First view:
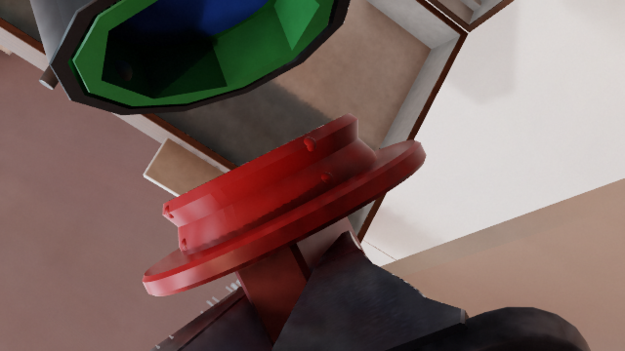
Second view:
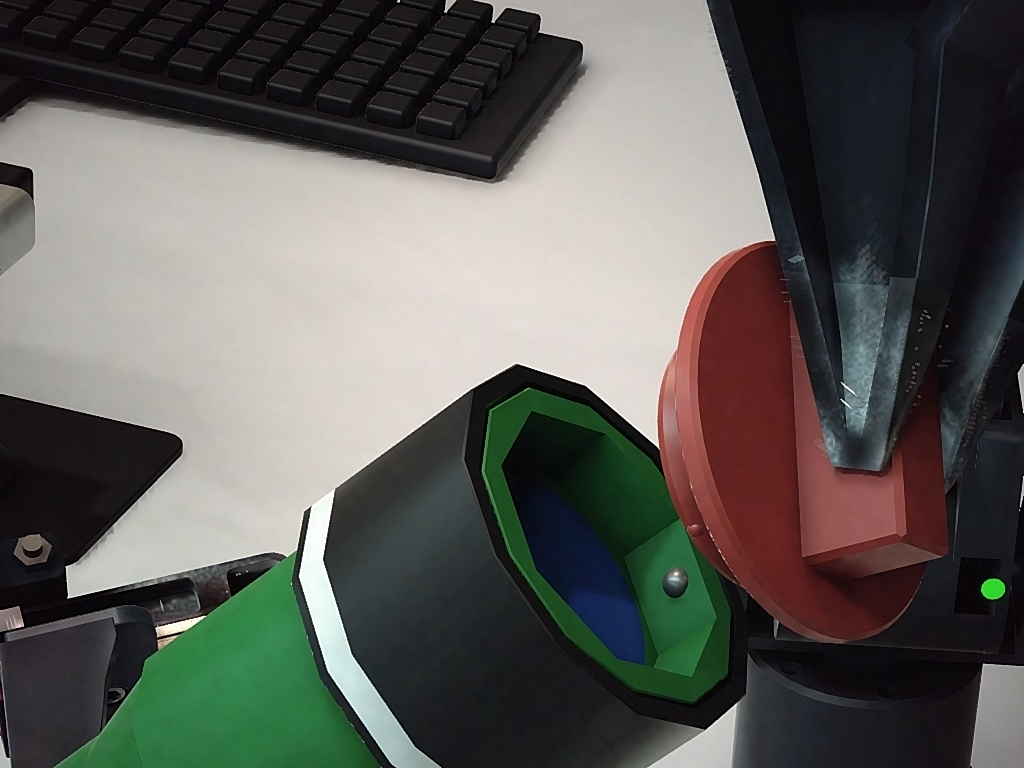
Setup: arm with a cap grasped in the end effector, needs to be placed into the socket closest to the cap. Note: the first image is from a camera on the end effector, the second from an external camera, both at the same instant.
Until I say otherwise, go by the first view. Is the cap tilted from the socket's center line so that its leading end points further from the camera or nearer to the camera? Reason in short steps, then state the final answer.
If it were straight, the cap would be seen about 73° from end-on
It's seen about 90° from end-on
Its tail end leans 90 - 73 = 17° further from the camera, so its leading end points nearer to the camera
Answer: Nearer
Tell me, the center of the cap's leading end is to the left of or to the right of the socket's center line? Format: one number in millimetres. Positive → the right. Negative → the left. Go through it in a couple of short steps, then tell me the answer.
Leading end at (257, 157), socket at (211, 42)
Gap along the axis ≈ 25.6 mm
Pushed straight in, it lands at (214, 42)
Its miss has a component of 2.5 px to the right
Scale that way ≈ 5.03 px/mm
Offset = 2.5 / 5.03 = 0.5 mm
Answer: 0.5
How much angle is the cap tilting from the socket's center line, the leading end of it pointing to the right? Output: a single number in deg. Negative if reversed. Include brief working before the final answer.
Leading end at (257, 157)
20 mm back along its center line: (303, 250)
If it were straight, that would be at (293, 255)
The difference has a component of 11.5 px to the right
At about 5.33 px/mm, that's 11.5 / 5.33 = 2.2 mm
Its tail end leans asin(2.2 / 20) = 6° that way, so its leading end points to the left
Answer: -6
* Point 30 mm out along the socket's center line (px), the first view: (262, 178)
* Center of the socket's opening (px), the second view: (611, 543)
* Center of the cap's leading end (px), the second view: (742, 459)
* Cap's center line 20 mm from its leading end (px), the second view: (855, 427)
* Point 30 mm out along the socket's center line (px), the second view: (762, 439)
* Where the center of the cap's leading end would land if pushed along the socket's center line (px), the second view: (613, 547)
